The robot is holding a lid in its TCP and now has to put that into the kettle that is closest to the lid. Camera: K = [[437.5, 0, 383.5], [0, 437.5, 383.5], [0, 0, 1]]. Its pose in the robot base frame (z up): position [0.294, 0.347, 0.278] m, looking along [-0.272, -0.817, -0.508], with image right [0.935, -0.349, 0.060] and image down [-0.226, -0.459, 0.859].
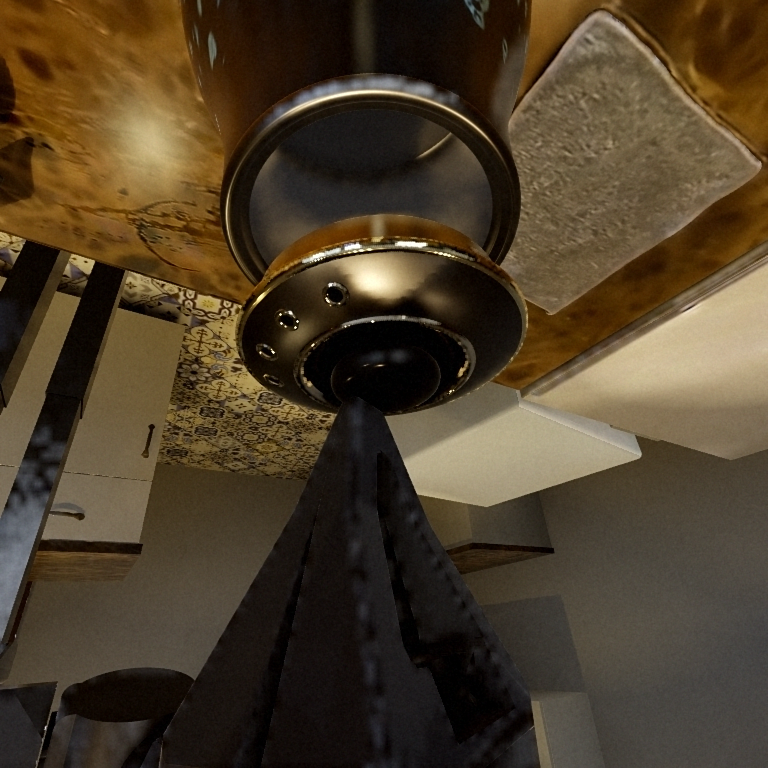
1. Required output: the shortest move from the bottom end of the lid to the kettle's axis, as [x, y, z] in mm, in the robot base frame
[1.1, 5.1, 0.0]
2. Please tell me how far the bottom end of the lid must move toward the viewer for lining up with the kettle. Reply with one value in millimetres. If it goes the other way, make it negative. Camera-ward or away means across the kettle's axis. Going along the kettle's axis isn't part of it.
5
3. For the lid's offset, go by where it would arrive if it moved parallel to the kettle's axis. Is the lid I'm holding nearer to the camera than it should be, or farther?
It's farther than it should be.
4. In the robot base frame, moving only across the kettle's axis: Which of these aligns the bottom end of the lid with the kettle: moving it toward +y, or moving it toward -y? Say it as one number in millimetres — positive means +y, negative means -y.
5
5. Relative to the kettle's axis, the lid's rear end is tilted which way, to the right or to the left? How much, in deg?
1° right
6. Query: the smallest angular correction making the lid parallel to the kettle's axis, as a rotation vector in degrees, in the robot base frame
[-1, 0, 0]
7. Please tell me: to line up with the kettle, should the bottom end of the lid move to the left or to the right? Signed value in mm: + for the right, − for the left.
-1
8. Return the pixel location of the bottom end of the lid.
x=380, y=311
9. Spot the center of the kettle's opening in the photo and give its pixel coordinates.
x=373, y=243
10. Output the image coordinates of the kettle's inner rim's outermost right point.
x=507, y=233
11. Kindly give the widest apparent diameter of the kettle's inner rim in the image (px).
276
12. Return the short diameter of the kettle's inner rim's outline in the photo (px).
222
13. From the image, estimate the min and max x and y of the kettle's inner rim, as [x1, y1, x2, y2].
[232, 100, 507, 326]
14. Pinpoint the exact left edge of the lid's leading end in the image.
x=262, y=320
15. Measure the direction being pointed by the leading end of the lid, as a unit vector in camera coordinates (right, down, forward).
[-0.07, -0.86, 0.50]
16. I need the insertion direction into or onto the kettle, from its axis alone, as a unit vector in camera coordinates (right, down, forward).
[-0.06, -0.86, 0.51]
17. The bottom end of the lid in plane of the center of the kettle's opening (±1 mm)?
No
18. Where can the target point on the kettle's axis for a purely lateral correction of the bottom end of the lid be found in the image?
x=377, y=299
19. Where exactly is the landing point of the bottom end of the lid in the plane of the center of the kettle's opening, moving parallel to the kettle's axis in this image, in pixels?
x=376, y=255
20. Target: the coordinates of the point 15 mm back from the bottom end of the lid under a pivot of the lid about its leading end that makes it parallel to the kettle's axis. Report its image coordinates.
x=383, y=352
